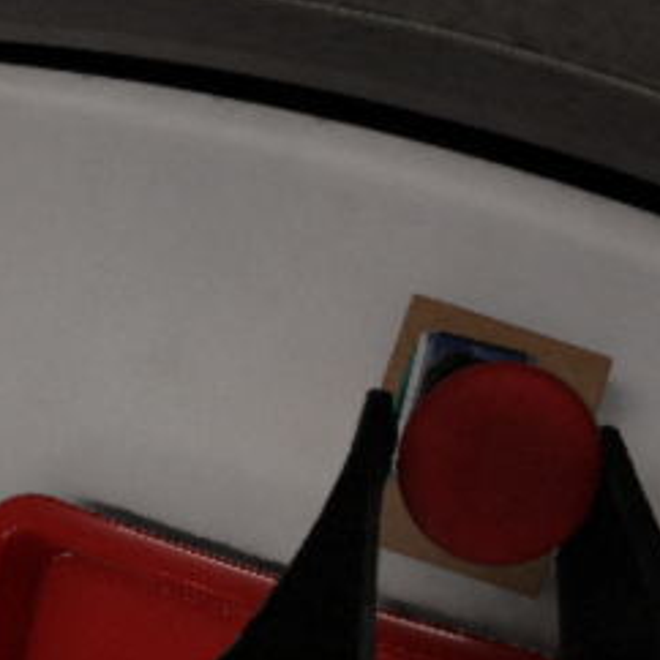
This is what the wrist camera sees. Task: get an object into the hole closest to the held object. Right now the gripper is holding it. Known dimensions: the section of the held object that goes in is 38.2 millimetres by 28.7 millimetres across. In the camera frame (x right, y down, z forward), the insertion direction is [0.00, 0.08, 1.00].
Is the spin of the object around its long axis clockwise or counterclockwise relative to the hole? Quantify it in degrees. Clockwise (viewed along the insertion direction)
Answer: Counterclockwise, 5°
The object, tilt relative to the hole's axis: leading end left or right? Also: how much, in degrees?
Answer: Left, 7°
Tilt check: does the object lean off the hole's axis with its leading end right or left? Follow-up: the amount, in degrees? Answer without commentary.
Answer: Left, 7°
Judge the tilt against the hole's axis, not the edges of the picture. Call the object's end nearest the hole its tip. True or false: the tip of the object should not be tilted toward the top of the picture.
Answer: True
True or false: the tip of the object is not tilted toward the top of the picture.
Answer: False
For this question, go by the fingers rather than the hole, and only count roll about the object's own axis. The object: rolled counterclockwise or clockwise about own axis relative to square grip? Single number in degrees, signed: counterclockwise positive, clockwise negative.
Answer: -3
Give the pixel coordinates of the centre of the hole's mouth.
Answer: [444, 420]
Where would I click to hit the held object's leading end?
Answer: [456, 405]
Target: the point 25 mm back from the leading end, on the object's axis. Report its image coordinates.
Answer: [469, 422]
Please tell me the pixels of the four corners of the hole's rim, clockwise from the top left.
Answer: [418, 344], [512, 375], [471, 498], [376, 466]
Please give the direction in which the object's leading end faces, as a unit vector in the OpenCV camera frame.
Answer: [-0.12, -0.21, 0.97]
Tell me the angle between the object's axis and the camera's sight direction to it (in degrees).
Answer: 12°
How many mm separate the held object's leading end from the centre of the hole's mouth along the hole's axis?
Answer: Unclear from nearly end-on: probably 26 to 51 mm. A look from the side would help.
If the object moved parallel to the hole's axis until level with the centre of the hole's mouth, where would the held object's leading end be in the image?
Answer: [456, 422]
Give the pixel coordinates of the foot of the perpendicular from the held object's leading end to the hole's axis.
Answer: [443, 403]
